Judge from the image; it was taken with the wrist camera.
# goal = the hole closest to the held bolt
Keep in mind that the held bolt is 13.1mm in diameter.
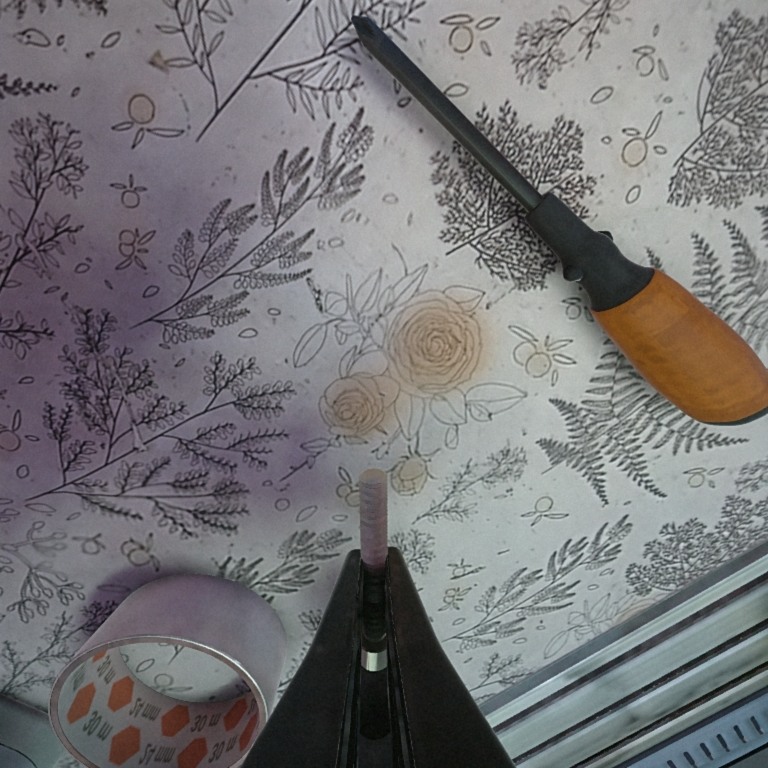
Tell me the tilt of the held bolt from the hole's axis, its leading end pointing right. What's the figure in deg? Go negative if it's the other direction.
-2
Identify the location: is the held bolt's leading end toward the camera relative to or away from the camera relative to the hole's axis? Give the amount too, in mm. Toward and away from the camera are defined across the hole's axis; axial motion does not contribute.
Away, 5.4 mm
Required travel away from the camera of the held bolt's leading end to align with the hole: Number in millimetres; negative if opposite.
-5.4
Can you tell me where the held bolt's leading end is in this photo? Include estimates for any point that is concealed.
(375,647)
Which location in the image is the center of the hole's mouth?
(375,703)
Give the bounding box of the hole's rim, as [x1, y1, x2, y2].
[350, 672, 399, 739]
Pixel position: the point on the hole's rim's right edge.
(399,699)
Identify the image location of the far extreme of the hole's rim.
(373,672)
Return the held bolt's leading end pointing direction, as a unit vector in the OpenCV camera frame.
[0.00, 0.98, 0.20]
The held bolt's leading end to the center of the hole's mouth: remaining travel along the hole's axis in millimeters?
14.5 mm
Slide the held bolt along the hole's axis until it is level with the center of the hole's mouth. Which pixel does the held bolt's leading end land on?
(376,681)
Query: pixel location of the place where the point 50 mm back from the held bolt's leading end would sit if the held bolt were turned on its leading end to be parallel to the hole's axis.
(369,514)
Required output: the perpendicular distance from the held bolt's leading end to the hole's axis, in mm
5.5 mm
